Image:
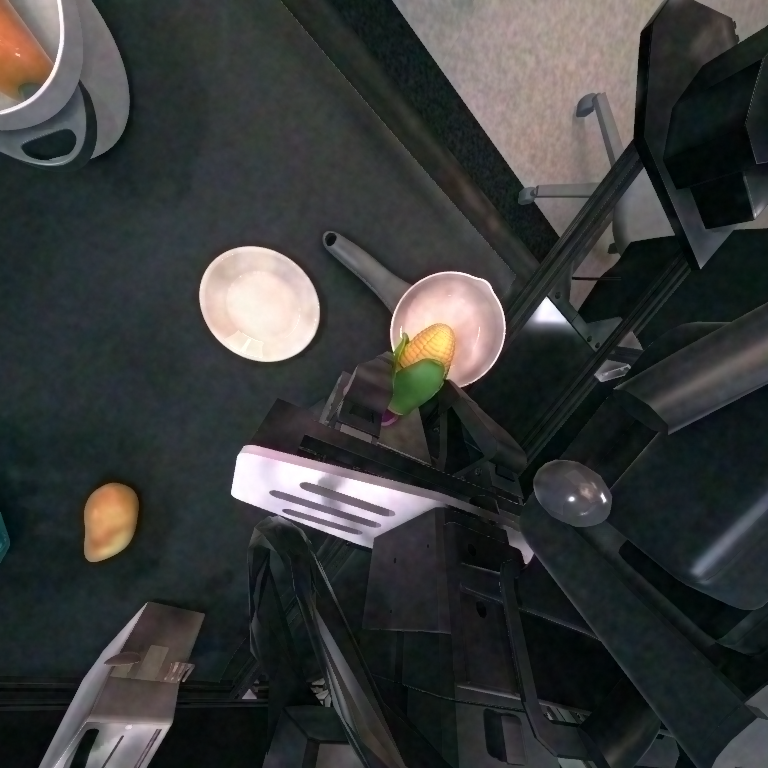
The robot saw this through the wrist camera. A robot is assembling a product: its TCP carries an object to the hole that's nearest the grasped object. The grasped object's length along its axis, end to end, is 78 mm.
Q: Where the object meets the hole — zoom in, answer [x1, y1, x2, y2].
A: [310, 310, 480, 480]
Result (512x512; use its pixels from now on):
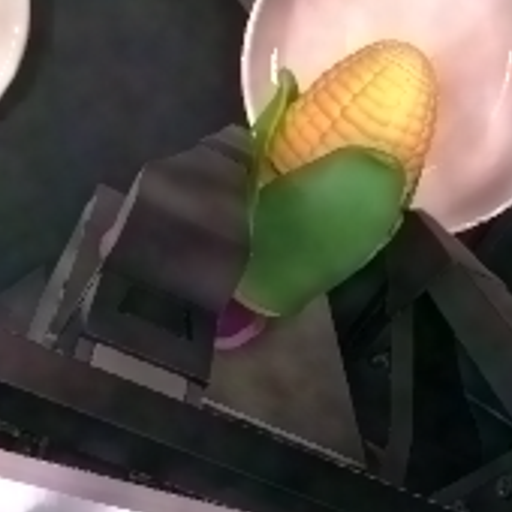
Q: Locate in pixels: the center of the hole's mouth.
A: (187, 280)
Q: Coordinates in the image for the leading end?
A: (254, 288)
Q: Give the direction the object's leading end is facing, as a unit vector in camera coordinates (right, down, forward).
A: [-0.47, 0.76, 0.44]
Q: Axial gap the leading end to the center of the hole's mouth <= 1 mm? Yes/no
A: no
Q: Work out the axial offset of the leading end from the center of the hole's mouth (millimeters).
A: 9.0 mm
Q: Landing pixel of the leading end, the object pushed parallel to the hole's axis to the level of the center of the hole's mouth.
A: (238, 312)
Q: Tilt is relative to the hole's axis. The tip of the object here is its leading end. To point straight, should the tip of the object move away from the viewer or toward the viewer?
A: toward
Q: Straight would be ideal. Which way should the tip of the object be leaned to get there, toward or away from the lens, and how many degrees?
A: Toward the lens, 2.2°
